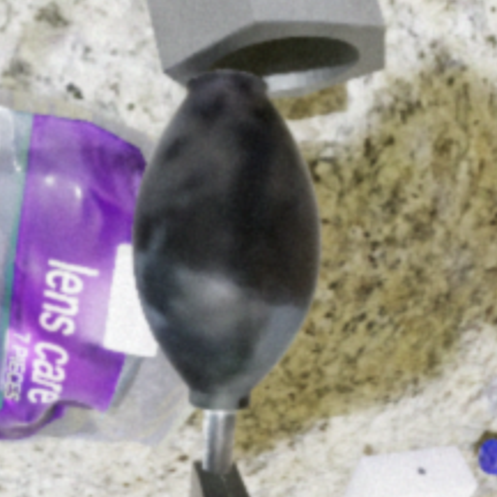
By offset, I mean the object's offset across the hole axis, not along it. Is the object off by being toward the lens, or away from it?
Toward the lens, 6.9 mm.
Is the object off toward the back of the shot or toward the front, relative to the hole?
Toward the front
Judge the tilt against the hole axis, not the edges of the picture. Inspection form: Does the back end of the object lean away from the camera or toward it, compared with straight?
The back end leans 4° toward the camera.
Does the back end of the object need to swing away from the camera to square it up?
Yes
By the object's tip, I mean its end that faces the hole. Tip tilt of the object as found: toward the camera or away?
As found, the tip is tilted 4° away from the camera.
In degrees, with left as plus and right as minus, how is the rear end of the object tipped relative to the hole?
+10°
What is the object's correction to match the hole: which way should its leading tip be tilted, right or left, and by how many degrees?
Left, 10 degrees
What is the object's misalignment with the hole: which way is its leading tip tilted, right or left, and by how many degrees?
Right, 10 degrees
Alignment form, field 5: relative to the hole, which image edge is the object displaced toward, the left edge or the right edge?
Left edge
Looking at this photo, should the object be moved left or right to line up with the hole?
It should be moved right.
